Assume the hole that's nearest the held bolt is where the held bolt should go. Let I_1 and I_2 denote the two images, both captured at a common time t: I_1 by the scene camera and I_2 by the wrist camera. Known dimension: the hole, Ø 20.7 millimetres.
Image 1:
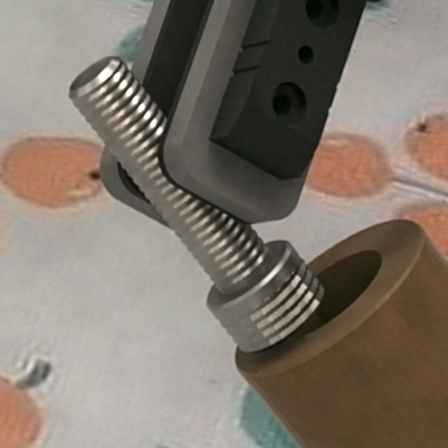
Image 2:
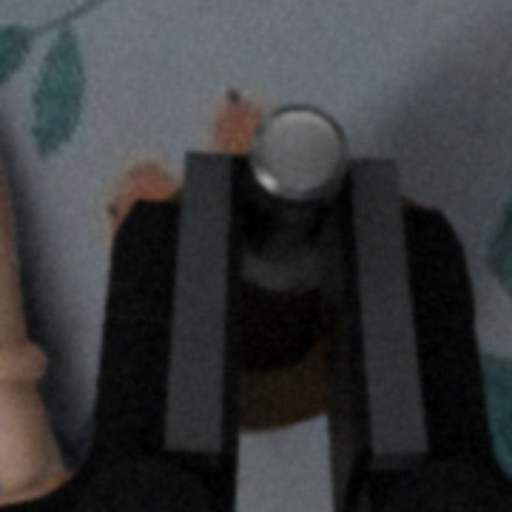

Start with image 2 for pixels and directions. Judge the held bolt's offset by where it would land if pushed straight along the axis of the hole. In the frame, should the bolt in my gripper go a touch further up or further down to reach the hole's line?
down
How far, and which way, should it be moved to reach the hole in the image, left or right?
2.2 mm left
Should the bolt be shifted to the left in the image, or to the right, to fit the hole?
It should be shifted to the left.
